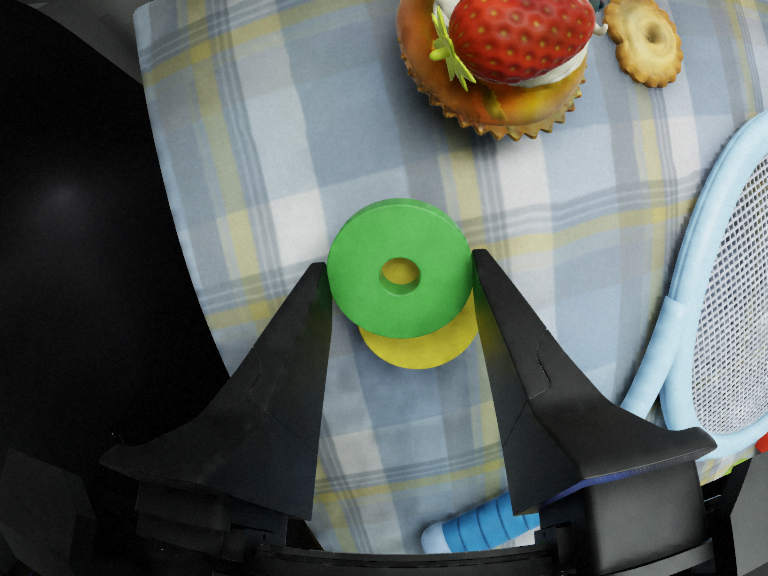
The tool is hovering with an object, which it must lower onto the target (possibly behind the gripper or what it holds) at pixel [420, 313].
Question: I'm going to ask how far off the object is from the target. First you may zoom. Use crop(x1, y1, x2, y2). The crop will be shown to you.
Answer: crop(200, 60, 580, 440)
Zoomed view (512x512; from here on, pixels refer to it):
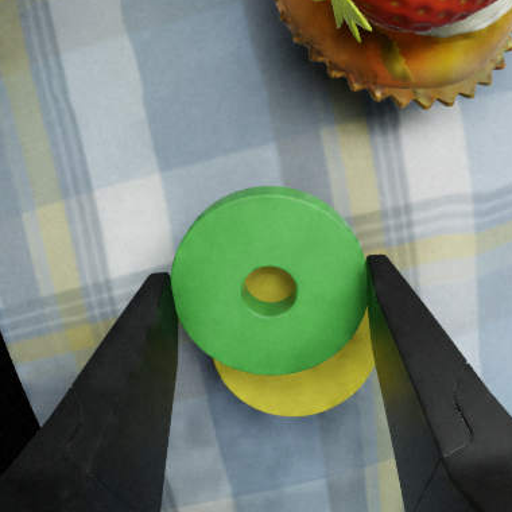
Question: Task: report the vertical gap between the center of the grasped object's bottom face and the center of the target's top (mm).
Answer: 4.6 mm
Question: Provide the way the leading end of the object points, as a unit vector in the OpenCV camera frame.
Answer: [0.08, -0.45, 0.89]
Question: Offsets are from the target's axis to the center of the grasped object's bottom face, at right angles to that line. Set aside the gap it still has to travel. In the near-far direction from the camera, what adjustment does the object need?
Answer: Move it farther from the camera.
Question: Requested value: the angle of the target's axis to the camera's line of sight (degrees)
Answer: 21.9°
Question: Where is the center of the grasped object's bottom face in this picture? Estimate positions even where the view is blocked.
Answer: (270, 278)
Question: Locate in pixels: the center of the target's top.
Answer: (297, 341)
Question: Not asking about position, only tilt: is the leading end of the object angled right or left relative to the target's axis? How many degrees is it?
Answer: Right, 7.7°
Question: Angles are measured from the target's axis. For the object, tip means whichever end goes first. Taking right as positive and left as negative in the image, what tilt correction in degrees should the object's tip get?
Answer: -7.7°
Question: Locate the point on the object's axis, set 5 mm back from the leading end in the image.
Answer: (269, 287)
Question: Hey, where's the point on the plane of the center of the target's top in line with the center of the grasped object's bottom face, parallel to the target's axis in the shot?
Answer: (269, 273)
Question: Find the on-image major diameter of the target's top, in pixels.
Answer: 175 px
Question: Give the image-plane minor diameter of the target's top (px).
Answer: 162 px
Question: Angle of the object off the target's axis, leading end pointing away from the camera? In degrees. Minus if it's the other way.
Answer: -7.5
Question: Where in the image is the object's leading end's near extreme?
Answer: (242, 188)
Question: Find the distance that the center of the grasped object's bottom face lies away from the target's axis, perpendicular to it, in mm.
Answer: 18.8 mm
